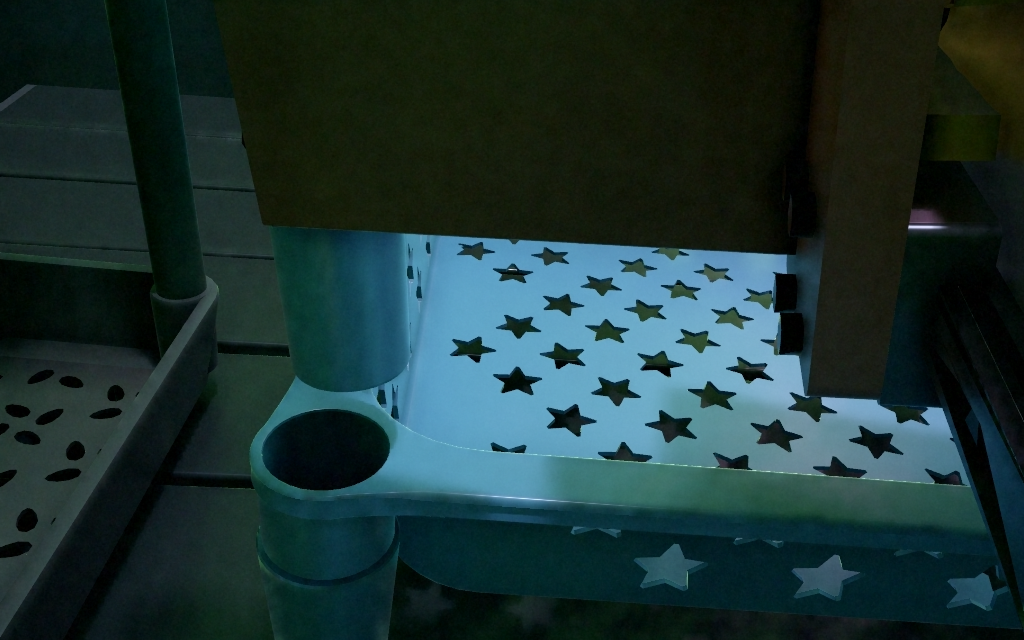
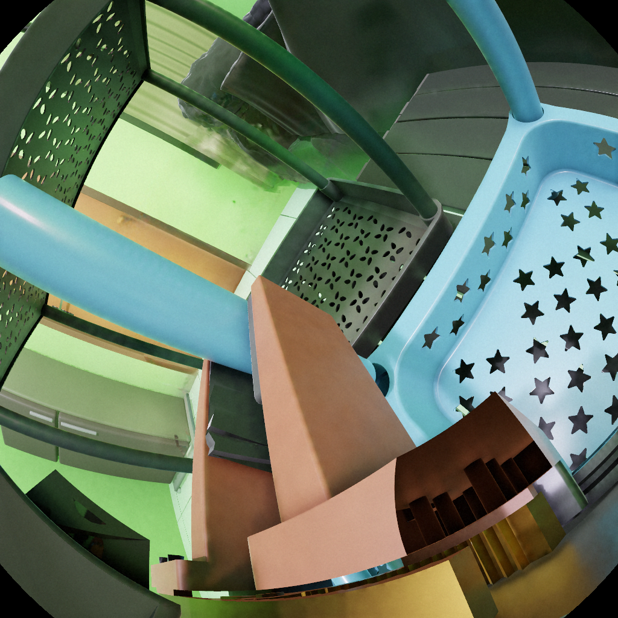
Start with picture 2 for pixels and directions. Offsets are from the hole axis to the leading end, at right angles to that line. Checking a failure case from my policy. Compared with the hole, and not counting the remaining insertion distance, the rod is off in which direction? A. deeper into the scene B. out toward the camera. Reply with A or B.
B
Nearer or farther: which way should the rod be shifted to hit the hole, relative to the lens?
Farther
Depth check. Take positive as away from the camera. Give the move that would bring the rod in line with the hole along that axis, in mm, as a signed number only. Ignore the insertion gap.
+4.5
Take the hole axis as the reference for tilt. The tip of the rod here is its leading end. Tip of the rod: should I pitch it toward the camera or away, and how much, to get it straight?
Away, 3°
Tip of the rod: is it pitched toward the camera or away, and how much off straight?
Toward, 3°
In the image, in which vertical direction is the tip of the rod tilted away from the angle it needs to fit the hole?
Down
